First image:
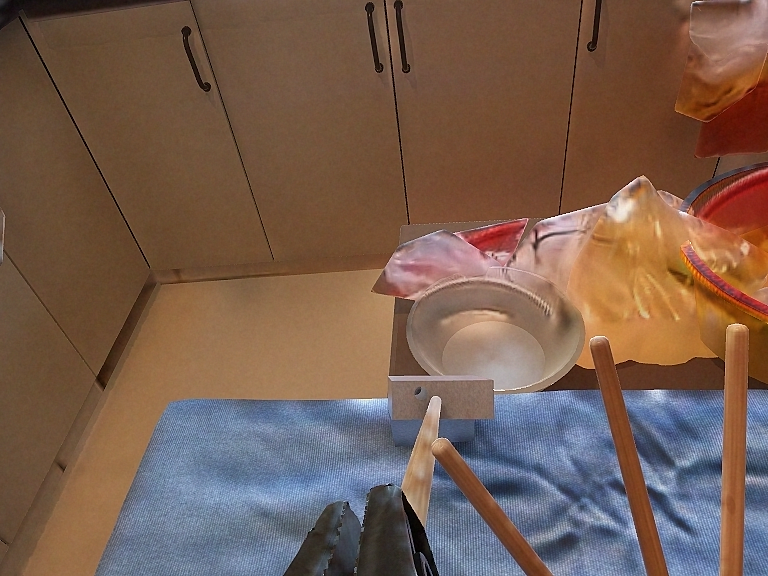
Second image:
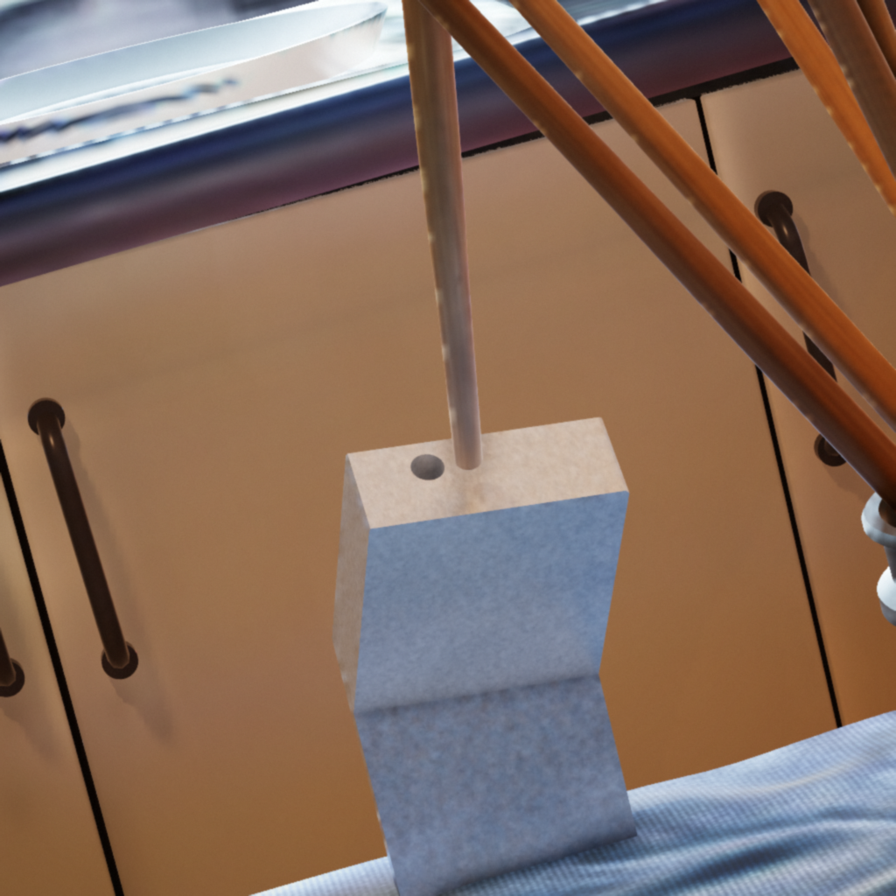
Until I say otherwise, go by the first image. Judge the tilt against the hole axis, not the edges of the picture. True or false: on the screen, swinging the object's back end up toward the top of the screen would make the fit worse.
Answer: False
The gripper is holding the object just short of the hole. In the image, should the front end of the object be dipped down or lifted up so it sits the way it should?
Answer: down
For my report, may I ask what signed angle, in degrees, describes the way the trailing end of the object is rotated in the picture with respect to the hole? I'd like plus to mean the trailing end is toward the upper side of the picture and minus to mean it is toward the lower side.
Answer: -4.1°
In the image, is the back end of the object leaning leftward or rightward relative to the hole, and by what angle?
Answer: Leftward, 8.6°
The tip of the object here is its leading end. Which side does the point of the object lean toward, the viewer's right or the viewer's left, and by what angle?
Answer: The viewer's right, 8.6°
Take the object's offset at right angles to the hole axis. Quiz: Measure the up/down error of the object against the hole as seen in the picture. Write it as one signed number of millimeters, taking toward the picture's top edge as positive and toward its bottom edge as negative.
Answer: -4 mm
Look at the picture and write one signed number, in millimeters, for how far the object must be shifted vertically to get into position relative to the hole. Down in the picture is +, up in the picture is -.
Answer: -4 mm
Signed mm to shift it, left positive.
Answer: 7 mm
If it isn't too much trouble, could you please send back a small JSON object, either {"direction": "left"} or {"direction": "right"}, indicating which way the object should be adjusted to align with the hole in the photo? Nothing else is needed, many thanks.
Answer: {"direction": "left"}
